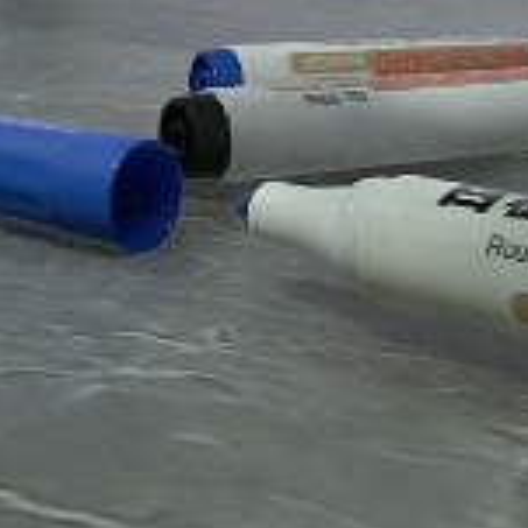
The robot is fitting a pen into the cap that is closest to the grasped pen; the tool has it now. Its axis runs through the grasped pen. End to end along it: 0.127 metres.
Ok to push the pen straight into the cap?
Not yet. Swing the pen's tail end 8° further from the camera, pivoting on its leading end. Move the pen 4 mm further from the camera. Then push it straight in.

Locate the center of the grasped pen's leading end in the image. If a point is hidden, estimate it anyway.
(238, 205)

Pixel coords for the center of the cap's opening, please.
(146, 197)

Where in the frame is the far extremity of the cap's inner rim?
(177, 202)

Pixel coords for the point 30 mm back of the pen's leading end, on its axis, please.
(445, 251)

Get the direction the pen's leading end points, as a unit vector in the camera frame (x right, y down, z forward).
[-0.71, -0.27, 0.65]

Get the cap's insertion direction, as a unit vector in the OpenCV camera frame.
[-0.80, -0.24, 0.54]

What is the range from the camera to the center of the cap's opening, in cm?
18.4 cm

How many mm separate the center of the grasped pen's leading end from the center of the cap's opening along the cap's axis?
17 mm

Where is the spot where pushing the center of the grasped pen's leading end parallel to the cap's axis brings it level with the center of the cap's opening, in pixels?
(124, 183)

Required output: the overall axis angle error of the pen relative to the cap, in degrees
8°
